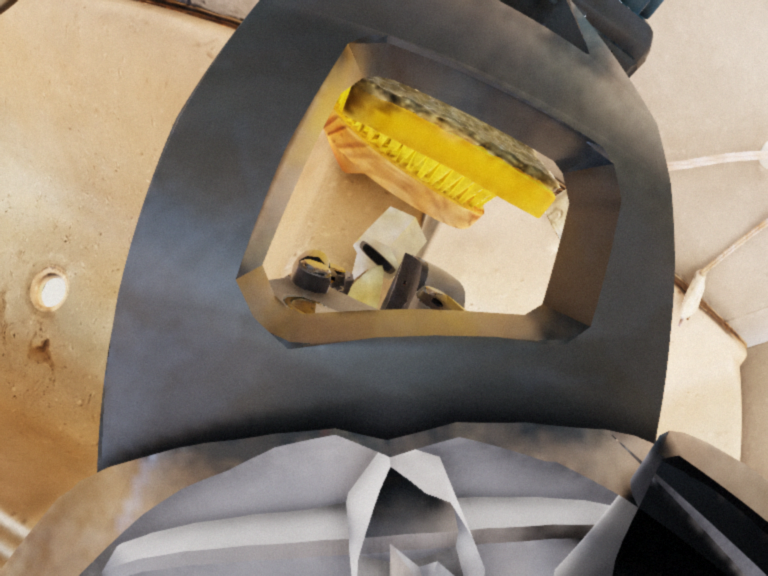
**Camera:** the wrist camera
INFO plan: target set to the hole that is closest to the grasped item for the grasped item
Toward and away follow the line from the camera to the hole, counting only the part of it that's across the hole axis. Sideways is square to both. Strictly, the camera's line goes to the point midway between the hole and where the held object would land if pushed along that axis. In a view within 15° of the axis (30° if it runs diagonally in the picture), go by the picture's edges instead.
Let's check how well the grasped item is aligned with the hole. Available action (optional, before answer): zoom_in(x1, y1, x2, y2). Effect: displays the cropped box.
zoom_in(340, 210, 450, 320)
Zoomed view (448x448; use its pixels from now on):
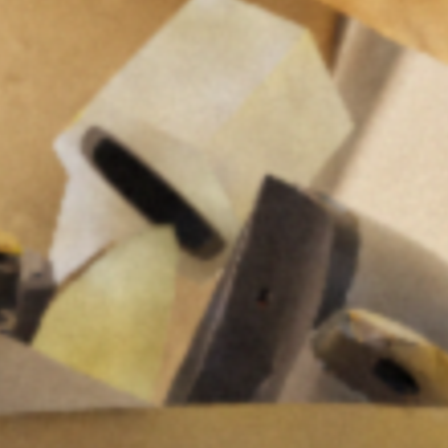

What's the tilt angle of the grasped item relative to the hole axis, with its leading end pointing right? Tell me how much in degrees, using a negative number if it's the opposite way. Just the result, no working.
-11

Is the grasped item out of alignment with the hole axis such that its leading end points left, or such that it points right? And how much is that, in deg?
left, 11 deg

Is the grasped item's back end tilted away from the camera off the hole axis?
yes

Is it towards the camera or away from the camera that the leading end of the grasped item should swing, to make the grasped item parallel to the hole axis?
away

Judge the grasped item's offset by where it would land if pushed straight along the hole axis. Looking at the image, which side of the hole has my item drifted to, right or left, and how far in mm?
Right, 3.9 mm

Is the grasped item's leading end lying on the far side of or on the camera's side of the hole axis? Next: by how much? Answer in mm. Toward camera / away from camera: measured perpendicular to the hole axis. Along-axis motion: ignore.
far side, 1.5 mm

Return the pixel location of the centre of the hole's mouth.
(150, 195)

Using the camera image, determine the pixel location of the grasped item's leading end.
(168, 224)

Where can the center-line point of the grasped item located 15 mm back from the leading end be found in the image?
(108, 328)

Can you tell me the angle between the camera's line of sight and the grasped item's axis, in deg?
69 deg

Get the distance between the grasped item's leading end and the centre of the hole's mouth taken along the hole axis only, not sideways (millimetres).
0.4 mm

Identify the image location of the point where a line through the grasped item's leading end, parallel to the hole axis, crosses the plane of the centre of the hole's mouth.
(170, 222)

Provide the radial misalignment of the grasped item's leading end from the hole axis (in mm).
4.2 mm
